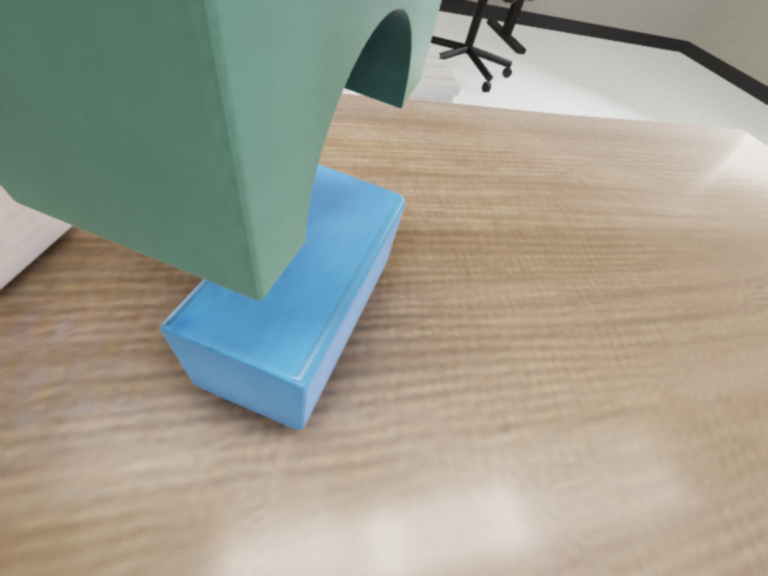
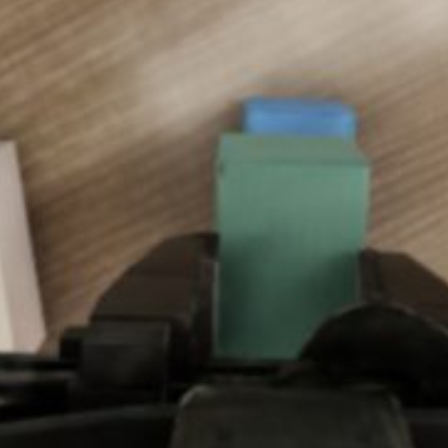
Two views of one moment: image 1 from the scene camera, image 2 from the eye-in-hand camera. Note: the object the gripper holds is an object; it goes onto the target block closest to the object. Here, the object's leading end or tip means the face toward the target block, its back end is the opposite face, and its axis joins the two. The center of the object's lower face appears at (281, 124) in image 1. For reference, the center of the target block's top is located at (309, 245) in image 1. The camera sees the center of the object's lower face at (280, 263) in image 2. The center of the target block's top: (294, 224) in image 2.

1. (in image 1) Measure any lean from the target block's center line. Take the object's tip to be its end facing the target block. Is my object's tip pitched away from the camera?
Yes.
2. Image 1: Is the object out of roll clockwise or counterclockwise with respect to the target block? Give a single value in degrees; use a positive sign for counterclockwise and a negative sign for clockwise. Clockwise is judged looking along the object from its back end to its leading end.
0
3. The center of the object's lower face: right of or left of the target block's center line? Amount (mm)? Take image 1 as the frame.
Left, 5 mm
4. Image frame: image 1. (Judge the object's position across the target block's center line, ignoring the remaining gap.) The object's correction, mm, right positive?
5 mm
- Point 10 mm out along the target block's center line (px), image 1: (309, 211)
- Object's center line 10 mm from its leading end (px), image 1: (276, 55)
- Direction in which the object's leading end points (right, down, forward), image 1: [-0.17, 0.57, 0.80]
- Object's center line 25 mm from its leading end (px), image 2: (282, 305)
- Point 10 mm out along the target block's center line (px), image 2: (296, 234)
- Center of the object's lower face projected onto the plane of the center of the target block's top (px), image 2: (279, 231)
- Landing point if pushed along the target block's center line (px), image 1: (288, 244)
